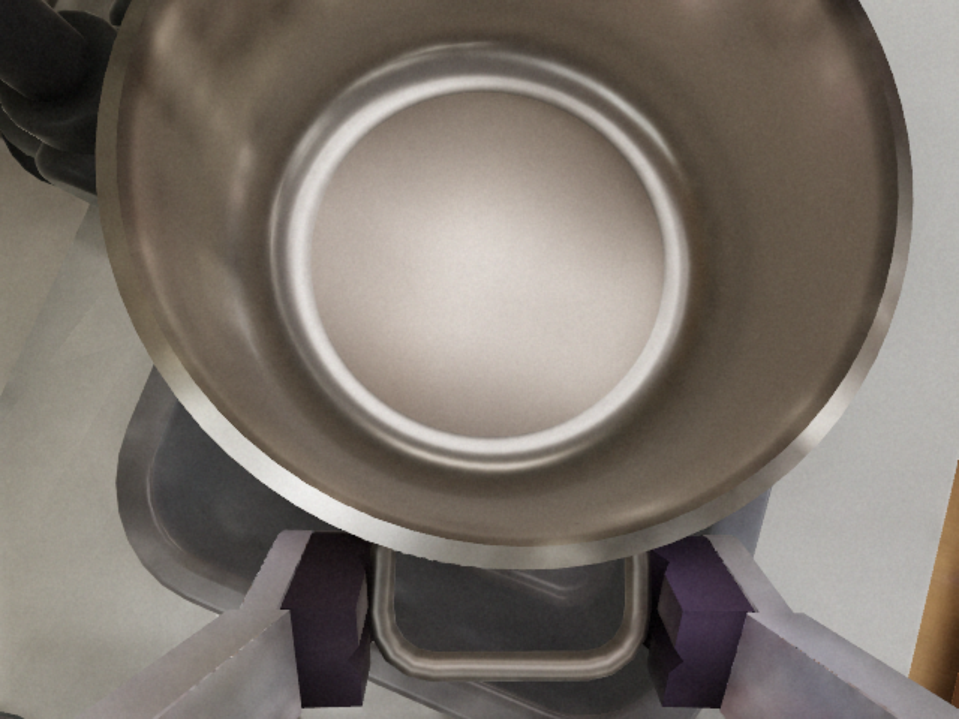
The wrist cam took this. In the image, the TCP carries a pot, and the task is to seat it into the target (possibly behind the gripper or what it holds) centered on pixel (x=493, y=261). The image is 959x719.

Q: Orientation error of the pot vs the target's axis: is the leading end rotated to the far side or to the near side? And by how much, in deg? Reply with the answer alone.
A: far side, 4°
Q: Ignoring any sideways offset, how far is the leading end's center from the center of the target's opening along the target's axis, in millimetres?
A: 23 mm
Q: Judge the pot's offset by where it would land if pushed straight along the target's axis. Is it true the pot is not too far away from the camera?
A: Yes
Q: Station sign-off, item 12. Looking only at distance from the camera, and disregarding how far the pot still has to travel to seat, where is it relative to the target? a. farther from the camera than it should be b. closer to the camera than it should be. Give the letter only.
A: b
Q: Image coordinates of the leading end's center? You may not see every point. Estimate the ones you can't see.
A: [491, 259]
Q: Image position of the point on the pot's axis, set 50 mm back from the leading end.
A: [523, 160]
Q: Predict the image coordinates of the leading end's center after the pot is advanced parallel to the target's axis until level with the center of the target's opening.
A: [497, 285]
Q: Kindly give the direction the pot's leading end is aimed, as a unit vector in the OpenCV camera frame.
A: [-0.08, 0.11, 0.99]
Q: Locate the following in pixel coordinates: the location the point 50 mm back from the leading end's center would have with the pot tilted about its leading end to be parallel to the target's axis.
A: [468, 148]
